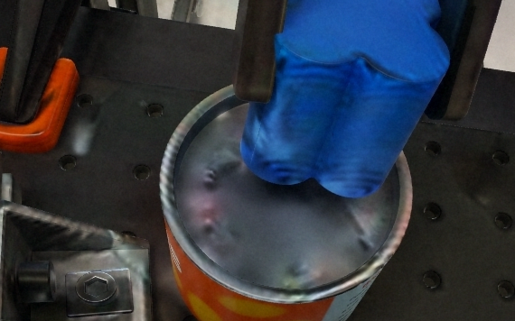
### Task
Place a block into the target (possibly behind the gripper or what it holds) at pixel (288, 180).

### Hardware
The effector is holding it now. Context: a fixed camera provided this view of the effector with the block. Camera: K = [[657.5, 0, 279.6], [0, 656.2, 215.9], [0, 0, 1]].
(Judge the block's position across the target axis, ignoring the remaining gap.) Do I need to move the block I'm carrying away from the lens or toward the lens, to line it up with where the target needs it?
I need to move it toward the lens.
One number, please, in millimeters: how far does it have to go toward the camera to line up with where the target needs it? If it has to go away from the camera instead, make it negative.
+12 mm
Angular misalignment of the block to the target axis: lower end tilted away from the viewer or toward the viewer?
toward
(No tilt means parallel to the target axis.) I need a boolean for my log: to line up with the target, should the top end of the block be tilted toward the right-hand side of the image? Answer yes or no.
no
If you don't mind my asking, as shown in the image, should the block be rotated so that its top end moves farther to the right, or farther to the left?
Its top end should move 5° farther to the left.
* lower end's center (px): [315, 133]
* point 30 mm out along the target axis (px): [301, 114]
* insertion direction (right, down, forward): [-0.08, 0.42, 0.90]
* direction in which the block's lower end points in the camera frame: [-0.20, 0.53, 0.82]
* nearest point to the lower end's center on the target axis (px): [290, 169]
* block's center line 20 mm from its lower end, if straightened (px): [327, 86]
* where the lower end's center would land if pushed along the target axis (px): [312, 145]
